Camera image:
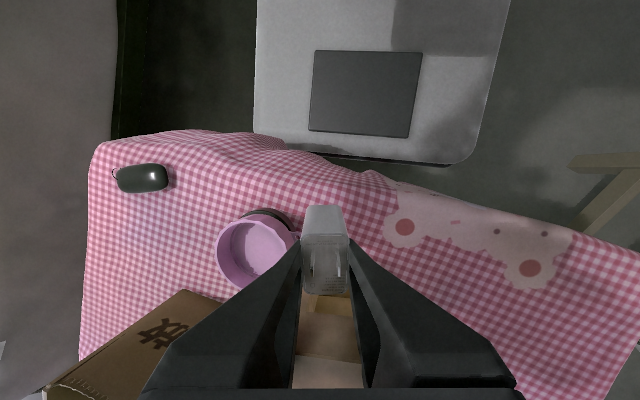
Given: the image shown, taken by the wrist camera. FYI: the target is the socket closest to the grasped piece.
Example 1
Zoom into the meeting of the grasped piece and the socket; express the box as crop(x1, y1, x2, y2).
crop(230, 180, 400, 350)
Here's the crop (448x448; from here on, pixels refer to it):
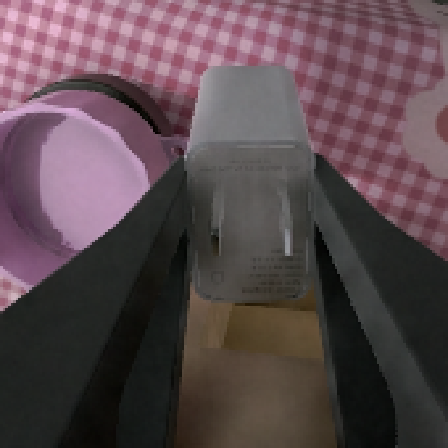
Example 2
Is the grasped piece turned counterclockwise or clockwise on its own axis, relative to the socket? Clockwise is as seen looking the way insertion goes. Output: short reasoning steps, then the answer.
Across its leading end, its midline runs from [206, 237] to [294, 236]
Matched to the socket, that would run from [207, 233] to [294, 240]
So it's rolled about 8° counterclockwise
Answer: counterclockwise
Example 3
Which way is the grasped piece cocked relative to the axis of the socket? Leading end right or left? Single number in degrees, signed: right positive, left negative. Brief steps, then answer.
Leading end at [250, 236]
30 mm back along its center line: [248, 134]
If it were straight, that would be at [250, 126]
The difference has a component of 1.1 px left
At about 4.05 px/mm, that's 1.1 / 4.05 = 0.3 mm
Its rear end leans asin(0.3 / 30) = 1° that way, so its leading end points right
Answer: 1
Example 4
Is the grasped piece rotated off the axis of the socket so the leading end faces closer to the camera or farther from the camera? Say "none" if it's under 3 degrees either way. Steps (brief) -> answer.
Leading end at [250, 236]
30 mm back along its center line: [248, 134]
If it were straight, that would be at [250, 126]
The difference has a component of 6.2 px closer to the camera
At about 1.31 px/mm, that's 6.2 / 1.31 = 4.7 mm
Its rear end leans asin(4.7 / 30) = 9° that way, so its leading end points farther from the camera
Answer: farther
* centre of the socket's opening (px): [272, 286]
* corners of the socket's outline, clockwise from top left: [231, 235], [327, 242], [332, 361], [197, 346]
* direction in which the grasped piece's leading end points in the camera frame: [0.02, 0.95, 0.32]
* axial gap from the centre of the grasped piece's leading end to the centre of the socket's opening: 12.1 mm
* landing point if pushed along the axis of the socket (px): [250, 279]
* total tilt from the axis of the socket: 9 degrees
